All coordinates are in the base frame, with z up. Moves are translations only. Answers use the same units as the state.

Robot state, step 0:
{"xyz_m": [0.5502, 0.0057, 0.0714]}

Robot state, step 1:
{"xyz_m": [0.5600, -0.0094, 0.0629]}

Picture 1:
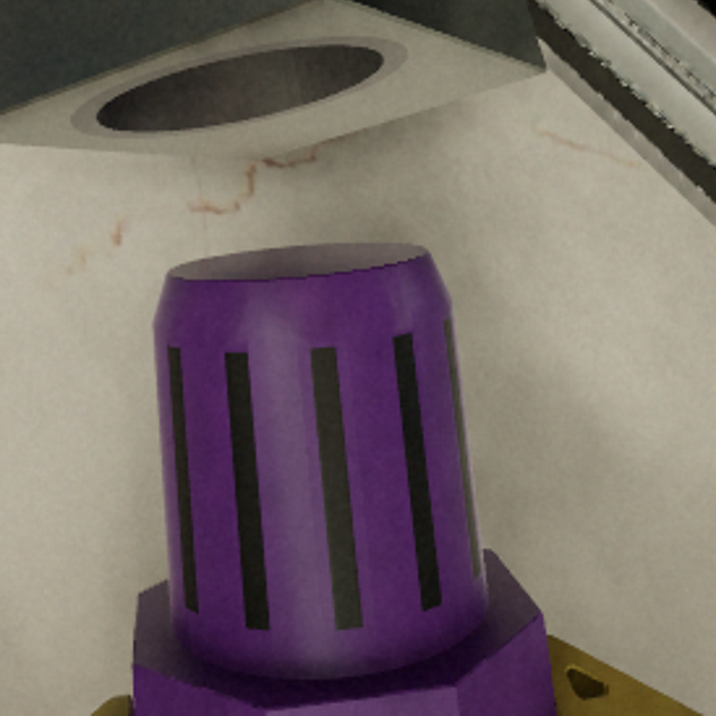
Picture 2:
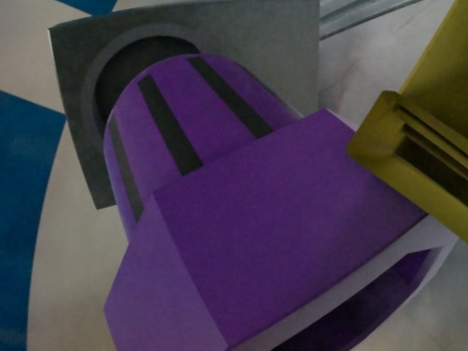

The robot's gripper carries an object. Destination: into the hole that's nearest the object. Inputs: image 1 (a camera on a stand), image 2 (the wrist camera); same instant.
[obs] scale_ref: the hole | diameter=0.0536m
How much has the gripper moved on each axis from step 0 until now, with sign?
[0.0098, -0.0151, -0.0085]
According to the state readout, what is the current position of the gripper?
[0.5600, -0.0094, 0.0629]
